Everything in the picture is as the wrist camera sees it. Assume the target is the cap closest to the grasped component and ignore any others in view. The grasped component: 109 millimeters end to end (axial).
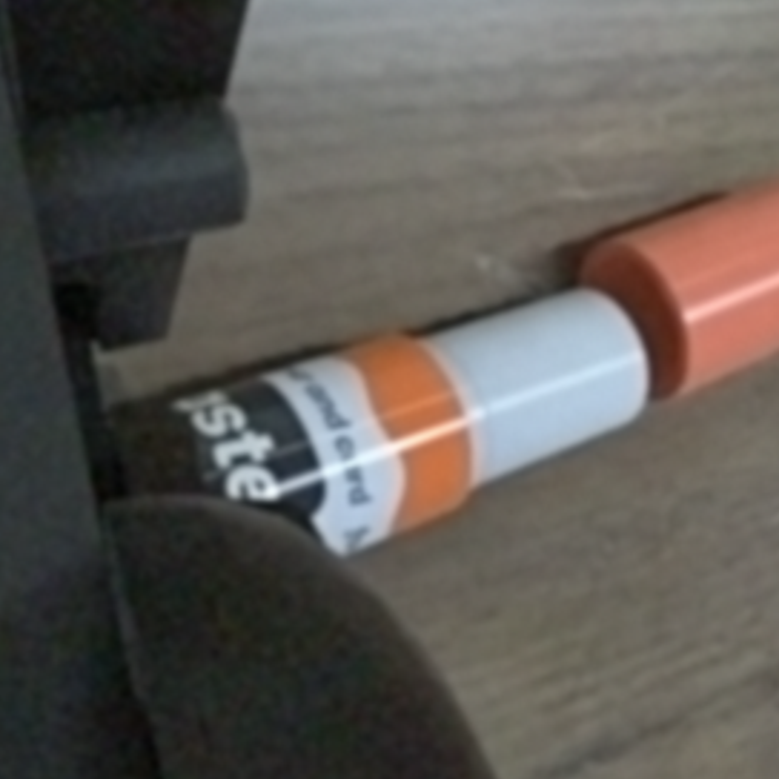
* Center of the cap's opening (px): (630,322)
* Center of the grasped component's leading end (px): (597,357)
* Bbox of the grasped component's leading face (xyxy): [550, 289, 648, 424]
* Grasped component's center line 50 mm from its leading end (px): (298,466)
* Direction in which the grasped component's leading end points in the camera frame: [0.83, -0.23, 0.51]
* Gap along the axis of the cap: 6.0 mm
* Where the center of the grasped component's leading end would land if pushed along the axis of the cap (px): (629,343)
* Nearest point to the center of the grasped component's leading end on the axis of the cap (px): (597,335)
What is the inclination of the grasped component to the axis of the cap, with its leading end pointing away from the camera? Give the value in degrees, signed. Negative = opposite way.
7
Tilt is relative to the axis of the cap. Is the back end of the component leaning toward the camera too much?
Yes
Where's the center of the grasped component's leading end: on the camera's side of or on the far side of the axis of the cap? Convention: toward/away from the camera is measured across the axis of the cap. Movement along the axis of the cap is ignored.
Far side
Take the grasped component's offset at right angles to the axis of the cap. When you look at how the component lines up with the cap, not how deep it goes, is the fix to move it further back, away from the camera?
No
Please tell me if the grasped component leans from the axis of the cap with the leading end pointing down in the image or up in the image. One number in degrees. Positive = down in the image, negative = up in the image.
2
